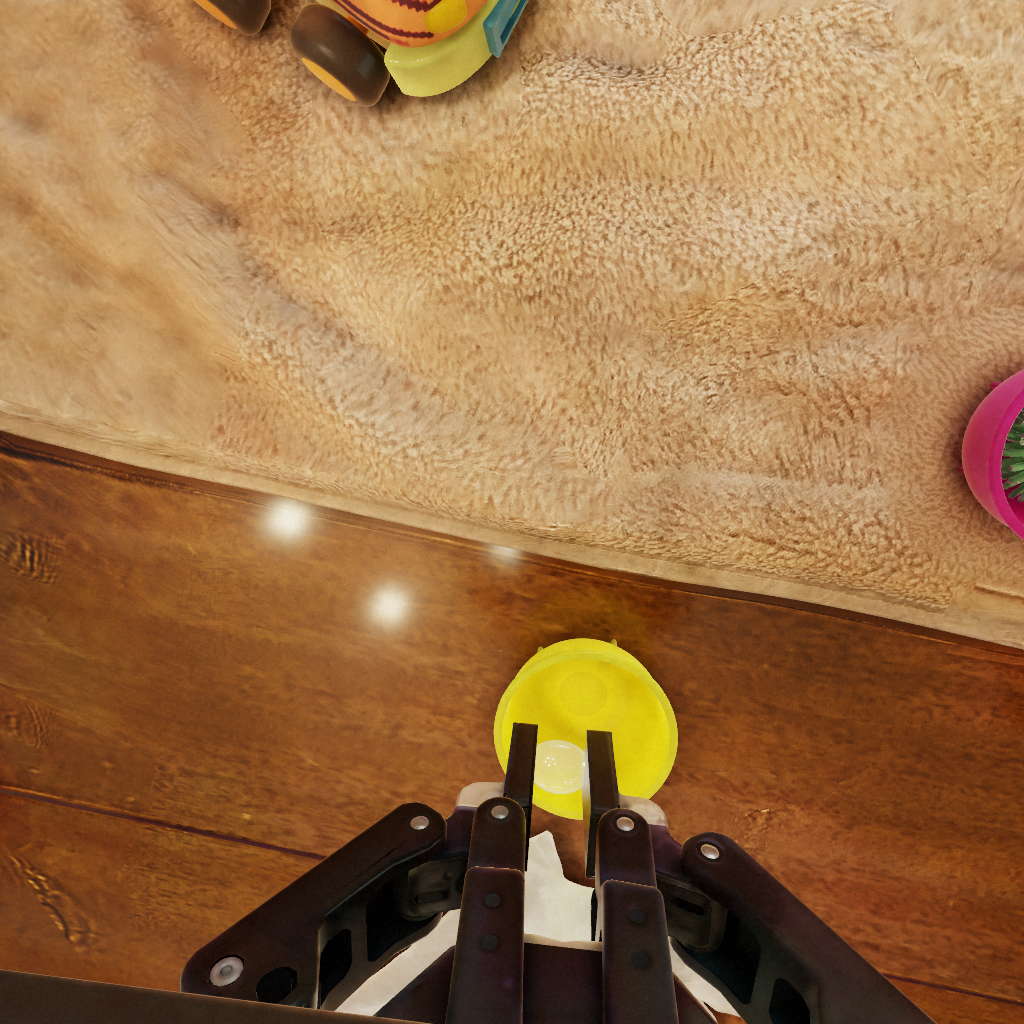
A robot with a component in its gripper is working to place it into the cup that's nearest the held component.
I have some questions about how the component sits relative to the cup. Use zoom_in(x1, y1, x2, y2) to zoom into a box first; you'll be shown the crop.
zoom_in(390, 600, 760, 970)
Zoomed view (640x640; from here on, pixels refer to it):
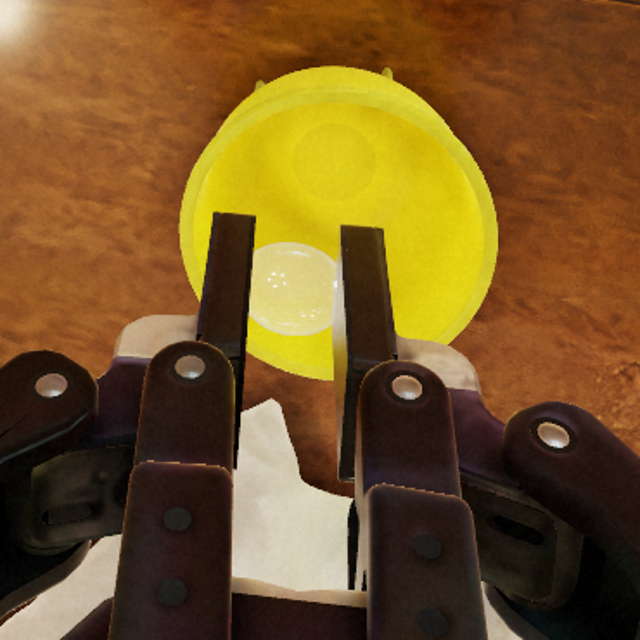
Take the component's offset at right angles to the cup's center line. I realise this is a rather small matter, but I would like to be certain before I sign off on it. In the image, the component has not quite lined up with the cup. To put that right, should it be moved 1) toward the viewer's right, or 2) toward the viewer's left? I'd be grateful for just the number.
1
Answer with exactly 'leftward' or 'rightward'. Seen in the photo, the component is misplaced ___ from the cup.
leftward
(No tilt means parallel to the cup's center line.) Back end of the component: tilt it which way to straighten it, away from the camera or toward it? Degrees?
Toward the camera, 14.1°
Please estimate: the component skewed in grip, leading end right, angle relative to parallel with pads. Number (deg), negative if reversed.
0.1
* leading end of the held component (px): (292, 276)
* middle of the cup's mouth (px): (336, 239)
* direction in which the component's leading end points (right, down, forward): [0.09, -0.41, 0.91]
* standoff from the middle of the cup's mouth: 13.6 mm
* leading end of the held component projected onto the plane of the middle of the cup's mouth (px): (294, 237)
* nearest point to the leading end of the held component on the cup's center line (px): (337, 279)
